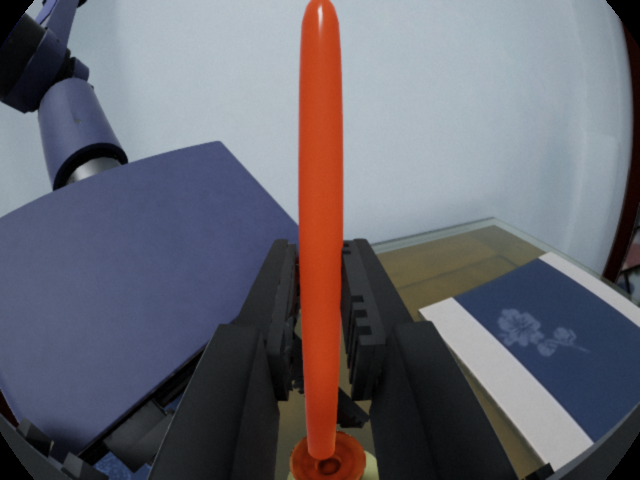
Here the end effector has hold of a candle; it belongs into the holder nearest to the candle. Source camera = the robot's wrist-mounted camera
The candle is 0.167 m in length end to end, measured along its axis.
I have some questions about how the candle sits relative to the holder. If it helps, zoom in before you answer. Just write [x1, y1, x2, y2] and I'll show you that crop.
[250, 330, 400, 480]
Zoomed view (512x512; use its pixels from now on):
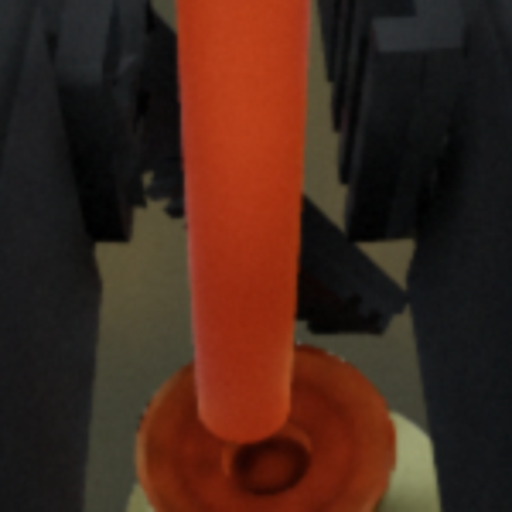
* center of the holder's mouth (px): (263, 446)
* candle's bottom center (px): (243, 410)
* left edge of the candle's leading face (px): (199, 419)
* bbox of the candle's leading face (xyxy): [198, 376, 288, 446]
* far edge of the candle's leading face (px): (230, 377)
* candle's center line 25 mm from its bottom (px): (243, 307)
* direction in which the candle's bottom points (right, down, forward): [0.00, 0.97, 0.23]
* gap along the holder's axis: 6.4 mm
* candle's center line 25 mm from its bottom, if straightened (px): (219, 343)
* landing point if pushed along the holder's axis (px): (248, 423)
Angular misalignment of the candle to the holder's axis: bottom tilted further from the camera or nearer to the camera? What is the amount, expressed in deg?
nearer, 9°
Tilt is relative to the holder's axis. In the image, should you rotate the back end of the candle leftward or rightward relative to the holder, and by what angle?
Leftward, 9°
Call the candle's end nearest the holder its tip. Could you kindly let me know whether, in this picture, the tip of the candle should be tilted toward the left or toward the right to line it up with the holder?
The tip should be tilted toward the right.
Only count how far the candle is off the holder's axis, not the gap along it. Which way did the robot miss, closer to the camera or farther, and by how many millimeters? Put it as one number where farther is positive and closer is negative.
+4.1 mm
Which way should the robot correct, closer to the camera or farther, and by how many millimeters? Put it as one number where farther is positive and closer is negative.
-4.1 mm
